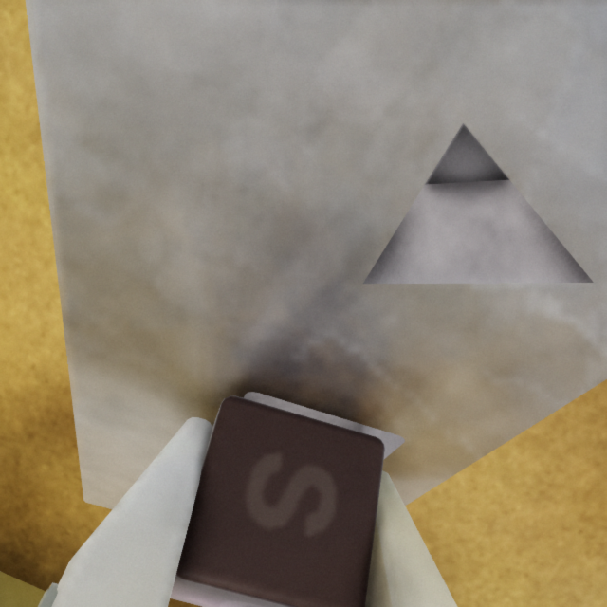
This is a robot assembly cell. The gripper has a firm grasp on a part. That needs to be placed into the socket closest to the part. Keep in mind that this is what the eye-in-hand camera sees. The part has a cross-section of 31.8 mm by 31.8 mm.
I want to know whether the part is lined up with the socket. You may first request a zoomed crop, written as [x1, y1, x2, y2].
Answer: [120, 247, 480, 607]
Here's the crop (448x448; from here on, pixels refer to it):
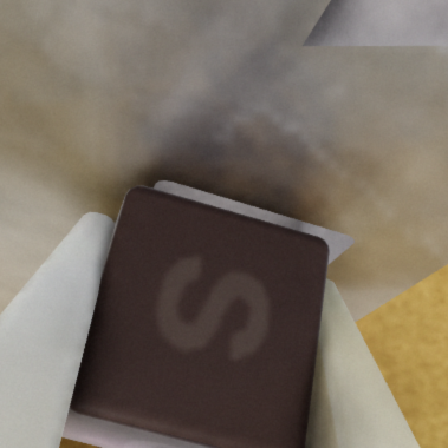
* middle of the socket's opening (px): [231, 244]
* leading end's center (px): [210, 241]
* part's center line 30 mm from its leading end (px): [167, 437]
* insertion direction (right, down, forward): [0.19, -0.80, 0.58]
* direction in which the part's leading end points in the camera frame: [0.19, -0.81, 0.56]
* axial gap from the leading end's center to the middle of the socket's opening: 2 mm
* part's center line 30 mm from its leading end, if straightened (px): [167, 436]
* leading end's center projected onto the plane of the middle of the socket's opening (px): [213, 230]

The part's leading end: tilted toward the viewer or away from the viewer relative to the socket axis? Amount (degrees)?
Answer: toward, 1 degree

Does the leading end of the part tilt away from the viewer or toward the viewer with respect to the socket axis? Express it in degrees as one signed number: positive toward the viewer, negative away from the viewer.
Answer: 1

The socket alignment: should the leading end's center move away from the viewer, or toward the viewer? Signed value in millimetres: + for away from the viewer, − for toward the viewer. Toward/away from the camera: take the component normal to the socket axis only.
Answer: 4
